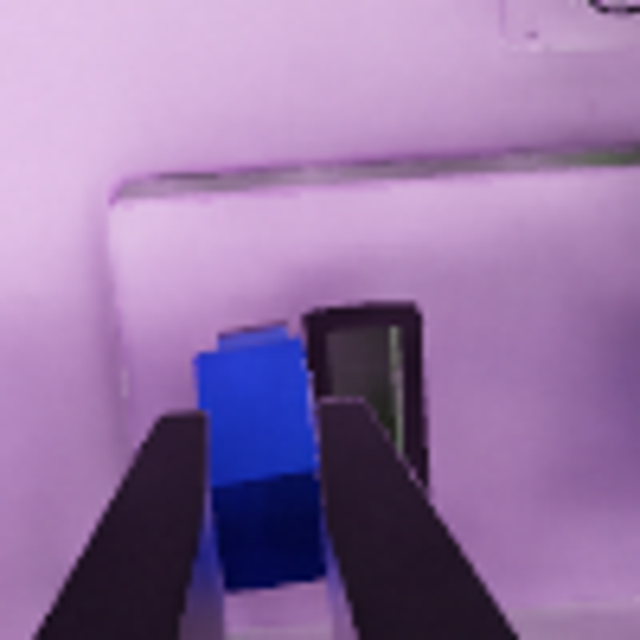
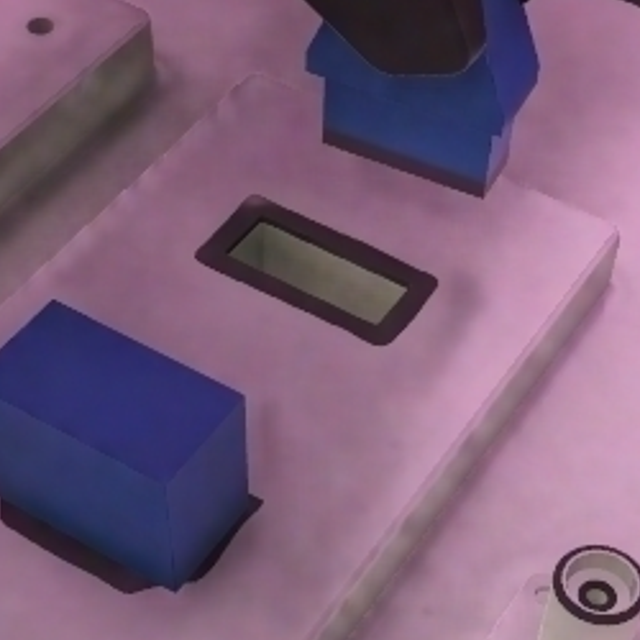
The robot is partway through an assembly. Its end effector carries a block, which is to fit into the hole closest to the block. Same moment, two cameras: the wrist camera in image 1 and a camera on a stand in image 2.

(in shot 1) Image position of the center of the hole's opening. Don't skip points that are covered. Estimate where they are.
(367, 416)

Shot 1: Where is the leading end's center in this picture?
(269, 415)

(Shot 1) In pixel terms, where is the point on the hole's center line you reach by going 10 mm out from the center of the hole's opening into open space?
(374, 453)

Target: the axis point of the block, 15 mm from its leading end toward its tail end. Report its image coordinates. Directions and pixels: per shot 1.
(269, 478)

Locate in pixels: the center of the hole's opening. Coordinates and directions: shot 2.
(317, 268)

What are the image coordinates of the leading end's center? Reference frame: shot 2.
(414, 152)

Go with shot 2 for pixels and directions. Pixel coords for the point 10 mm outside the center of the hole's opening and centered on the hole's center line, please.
(319, 197)

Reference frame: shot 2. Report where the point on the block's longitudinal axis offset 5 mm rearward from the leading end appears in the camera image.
(418, 113)

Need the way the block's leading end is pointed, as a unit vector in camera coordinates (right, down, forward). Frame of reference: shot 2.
[-0.04, 0.60, 0.80]

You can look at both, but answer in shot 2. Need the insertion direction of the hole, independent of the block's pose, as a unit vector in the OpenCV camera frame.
[-0.05, 0.60, 0.80]

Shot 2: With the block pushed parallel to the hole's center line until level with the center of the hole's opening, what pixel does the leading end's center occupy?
(406, 234)

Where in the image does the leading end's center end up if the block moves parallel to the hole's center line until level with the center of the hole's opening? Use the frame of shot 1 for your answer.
(268, 375)

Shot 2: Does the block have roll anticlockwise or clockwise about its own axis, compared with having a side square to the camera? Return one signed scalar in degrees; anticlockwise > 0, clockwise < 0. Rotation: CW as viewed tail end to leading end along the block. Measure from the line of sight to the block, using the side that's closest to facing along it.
-21

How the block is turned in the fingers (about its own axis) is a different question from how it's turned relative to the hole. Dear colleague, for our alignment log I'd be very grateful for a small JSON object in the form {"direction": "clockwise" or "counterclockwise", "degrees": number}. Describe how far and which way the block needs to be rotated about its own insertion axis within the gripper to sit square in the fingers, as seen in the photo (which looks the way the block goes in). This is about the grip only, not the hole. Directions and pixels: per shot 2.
{"direction": "clockwise", "degrees": 6}

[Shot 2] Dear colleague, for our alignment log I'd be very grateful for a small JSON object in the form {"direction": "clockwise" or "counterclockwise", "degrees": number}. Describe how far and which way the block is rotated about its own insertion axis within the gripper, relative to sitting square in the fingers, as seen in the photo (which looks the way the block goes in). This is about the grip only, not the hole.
{"direction": "counterclockwise", "degrees": 6}

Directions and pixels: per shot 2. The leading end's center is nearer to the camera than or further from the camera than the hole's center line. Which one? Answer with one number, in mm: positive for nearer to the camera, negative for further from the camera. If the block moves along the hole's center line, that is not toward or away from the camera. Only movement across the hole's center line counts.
-6.2

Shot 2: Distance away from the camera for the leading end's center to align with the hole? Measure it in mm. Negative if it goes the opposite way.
-6.2

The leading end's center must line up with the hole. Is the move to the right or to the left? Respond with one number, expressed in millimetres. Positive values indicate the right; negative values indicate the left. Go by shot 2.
-9.5

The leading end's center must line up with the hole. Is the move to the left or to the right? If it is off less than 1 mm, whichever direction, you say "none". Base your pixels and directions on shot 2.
Left

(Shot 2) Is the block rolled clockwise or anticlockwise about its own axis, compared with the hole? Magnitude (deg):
6° anticlockwise

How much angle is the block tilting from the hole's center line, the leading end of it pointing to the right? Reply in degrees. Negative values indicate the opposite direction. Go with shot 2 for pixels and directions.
0

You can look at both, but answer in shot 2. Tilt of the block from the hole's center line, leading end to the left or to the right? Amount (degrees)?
0°
